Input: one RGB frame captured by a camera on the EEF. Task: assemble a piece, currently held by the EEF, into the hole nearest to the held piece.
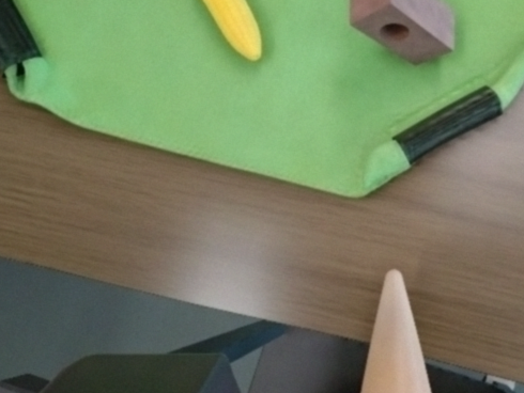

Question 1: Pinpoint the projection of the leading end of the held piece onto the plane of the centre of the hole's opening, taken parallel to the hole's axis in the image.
(395, 31)

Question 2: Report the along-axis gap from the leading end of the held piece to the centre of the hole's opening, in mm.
95.1 mm

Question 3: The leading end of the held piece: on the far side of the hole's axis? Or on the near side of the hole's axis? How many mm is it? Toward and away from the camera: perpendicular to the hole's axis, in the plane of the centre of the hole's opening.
near side, 0.6 mm

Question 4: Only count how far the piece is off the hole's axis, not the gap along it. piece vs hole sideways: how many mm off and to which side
0.7 mm, right

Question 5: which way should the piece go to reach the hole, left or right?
left

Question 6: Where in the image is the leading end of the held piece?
(393, 269)

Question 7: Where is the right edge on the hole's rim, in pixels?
(409, 32)

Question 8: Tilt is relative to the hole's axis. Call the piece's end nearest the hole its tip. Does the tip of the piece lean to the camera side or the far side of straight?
It leans to the far side, by 13°.

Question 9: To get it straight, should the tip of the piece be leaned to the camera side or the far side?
Lean it 13° to the camera side.

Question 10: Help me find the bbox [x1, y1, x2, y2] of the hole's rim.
[378, 23, 409, 41]

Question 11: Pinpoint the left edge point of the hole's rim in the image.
(378, 32)

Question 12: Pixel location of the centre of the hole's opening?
(394, 32)
